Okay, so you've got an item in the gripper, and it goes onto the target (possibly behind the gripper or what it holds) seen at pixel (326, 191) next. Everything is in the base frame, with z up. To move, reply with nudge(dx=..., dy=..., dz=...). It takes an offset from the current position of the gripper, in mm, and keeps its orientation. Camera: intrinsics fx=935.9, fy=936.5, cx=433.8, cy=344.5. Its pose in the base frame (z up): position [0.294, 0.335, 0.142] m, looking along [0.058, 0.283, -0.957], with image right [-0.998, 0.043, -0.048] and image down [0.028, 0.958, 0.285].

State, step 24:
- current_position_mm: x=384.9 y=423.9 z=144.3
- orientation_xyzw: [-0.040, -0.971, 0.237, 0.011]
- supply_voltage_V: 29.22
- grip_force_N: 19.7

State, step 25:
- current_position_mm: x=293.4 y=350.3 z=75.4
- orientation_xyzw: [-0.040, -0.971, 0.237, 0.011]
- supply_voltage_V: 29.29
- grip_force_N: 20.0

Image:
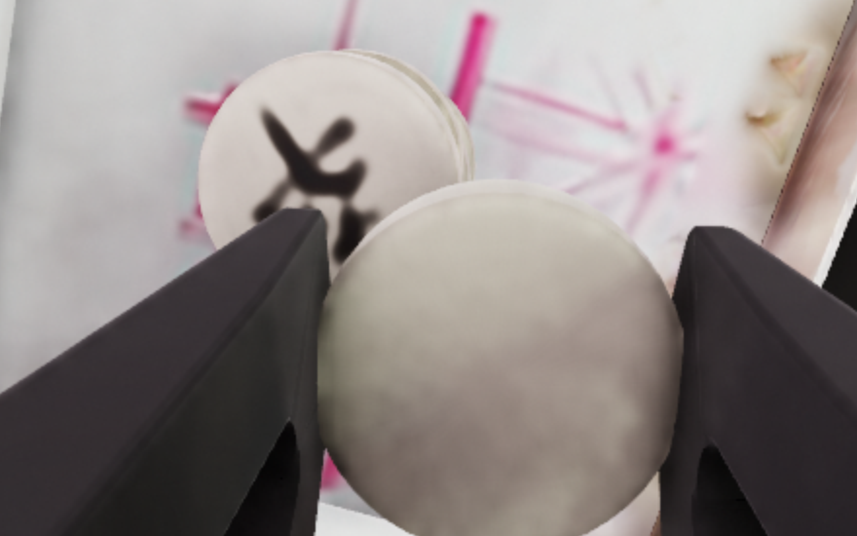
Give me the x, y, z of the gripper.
x=293.4 y=350.3 z=75.4

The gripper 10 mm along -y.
nudge(dx=0.0, dy=-10.0, dz=0.0)

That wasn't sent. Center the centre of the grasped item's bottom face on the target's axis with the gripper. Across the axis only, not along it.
nudge(dx=16.2, dy=-10.0, dz=0.0)

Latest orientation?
[-0.040, -0.971, 0.237, 0.011]

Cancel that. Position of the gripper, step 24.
x=384.9 y=423.9 z=144.3
